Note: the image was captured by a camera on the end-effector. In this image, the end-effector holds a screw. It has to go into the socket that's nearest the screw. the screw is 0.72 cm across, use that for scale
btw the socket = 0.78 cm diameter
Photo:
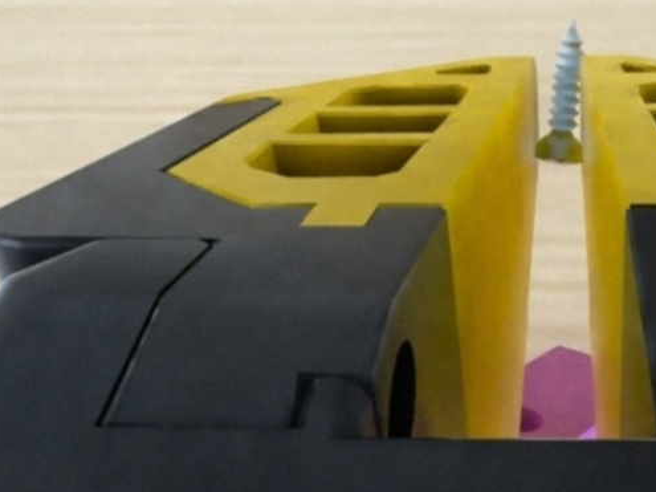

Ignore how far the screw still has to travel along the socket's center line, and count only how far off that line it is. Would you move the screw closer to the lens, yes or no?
No
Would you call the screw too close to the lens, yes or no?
Yes
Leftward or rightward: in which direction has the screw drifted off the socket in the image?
Rightward
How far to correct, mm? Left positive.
1.6 mm
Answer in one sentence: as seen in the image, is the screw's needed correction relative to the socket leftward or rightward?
Its needed correction is leftward.
